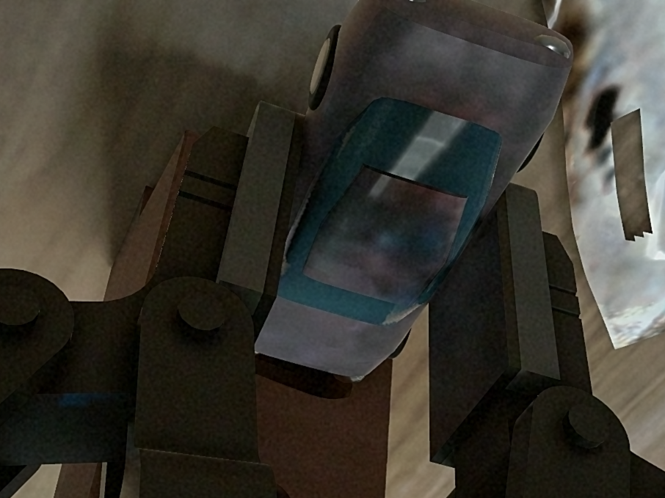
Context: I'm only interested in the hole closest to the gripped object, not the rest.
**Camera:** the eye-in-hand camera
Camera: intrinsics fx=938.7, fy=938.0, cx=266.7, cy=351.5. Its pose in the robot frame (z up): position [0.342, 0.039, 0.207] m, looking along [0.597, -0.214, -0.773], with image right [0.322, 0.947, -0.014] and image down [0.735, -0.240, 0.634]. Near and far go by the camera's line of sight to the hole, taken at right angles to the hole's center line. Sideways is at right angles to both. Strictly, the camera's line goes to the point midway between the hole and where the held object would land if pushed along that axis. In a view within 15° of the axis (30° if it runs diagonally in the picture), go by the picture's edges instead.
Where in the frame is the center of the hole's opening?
(282, 352)
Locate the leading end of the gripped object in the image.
(294, 357)
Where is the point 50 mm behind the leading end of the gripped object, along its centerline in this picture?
(405, 148)
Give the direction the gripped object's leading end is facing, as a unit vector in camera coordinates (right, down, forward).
[-0.28, 0.57, 0.78]
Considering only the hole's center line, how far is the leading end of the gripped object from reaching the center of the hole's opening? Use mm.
11 mm
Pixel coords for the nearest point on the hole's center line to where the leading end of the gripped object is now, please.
(308, 323)
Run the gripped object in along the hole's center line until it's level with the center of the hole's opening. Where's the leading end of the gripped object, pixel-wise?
(268, 385)
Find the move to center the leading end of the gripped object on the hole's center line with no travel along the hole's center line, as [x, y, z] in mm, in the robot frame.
[-0.3, 2.9, -8.2]
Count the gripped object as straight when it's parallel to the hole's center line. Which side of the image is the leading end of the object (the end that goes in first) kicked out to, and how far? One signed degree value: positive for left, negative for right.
-9°
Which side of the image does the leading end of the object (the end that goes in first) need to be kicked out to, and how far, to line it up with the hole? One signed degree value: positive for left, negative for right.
9°
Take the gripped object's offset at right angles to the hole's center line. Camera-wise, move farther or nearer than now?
Farther
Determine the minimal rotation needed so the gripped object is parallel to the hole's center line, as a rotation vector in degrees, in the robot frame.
[-1, 3, -9]
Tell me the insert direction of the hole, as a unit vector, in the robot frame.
[0.68, -0.68, -0.27]
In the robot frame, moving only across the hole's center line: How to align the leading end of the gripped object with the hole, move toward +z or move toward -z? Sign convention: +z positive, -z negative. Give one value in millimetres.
-8
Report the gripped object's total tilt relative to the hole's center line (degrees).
9°
